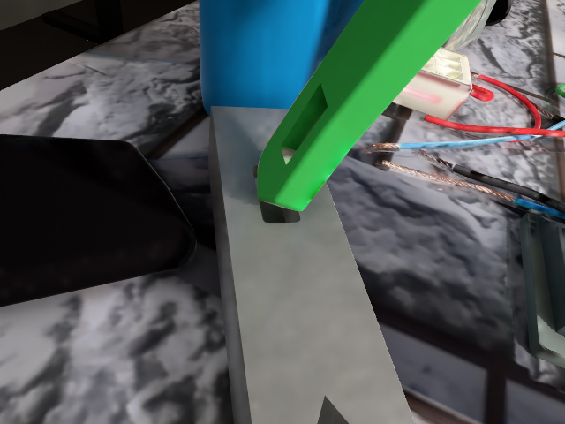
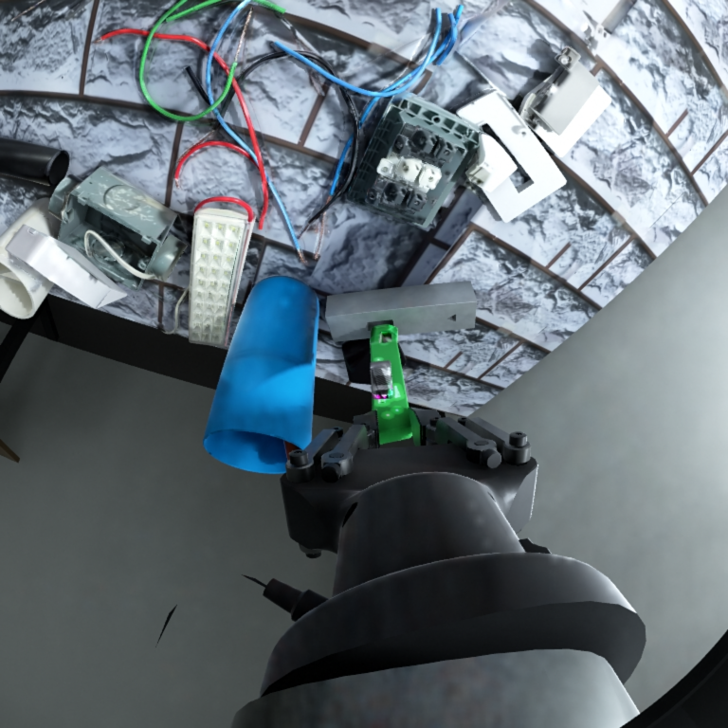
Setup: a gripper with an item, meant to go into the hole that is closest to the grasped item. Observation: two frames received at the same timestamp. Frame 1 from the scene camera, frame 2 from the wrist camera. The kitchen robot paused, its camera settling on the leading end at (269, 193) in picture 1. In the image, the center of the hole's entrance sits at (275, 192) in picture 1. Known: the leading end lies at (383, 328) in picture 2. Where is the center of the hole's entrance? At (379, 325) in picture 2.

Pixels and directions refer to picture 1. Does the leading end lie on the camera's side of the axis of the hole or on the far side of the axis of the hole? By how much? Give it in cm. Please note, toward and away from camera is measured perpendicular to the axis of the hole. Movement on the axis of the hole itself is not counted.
0.40 cm to the camera's side
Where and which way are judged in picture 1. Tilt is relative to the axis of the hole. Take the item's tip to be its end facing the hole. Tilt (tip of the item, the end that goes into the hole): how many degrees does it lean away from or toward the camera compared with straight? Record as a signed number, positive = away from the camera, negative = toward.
-5°
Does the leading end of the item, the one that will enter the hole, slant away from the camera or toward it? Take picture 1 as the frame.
toward
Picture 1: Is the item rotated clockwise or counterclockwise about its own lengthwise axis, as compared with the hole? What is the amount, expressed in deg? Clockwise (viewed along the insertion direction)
4° clockwise
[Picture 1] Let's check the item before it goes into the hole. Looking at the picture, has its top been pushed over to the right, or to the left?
Right
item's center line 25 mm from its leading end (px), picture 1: (313, 135)
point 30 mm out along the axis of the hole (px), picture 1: (292, 114)
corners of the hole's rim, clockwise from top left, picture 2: (365, 322), (392, 319), (394, 328), (367, 330)
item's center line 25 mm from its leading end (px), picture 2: (384, 341)
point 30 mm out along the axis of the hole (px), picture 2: (380, 349)
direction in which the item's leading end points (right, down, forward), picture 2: [0.02, -0.53, 0.85]
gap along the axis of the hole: 0.26 cm
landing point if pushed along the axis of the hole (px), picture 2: (383, 326)
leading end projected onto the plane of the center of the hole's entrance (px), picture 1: (268, 199)
